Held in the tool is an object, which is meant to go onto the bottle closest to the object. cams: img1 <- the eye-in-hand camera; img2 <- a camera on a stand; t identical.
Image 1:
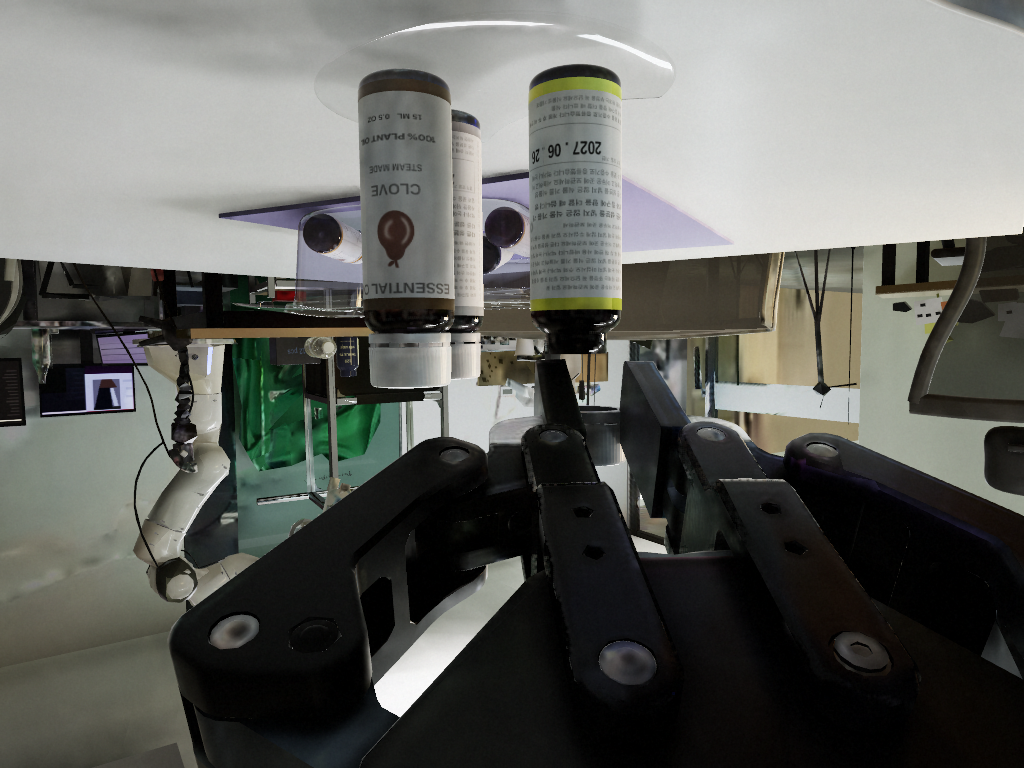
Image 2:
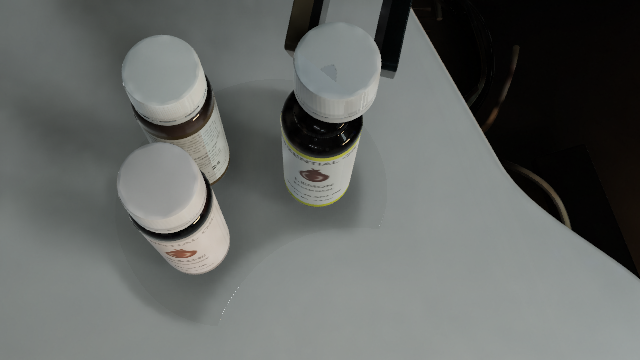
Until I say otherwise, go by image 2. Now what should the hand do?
Move the object 0.003 m to the left. Then push it straight on.
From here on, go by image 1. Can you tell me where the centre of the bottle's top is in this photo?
(575, 353)
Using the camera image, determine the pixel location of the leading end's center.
(586, 408)
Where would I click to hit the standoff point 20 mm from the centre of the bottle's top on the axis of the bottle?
(576, 428)
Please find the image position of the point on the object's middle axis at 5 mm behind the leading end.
(586, 427)
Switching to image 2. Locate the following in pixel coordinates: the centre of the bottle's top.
(323, 104)
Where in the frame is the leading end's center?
(335, 84)
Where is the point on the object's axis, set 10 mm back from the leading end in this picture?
(336, 66)
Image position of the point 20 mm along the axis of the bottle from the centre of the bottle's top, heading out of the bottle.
(325, 74)
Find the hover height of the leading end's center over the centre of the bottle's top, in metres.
0.015 m
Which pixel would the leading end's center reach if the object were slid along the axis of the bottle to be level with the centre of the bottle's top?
(332, 105)
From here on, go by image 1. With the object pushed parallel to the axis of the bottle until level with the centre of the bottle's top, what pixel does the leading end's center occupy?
(586, 353)
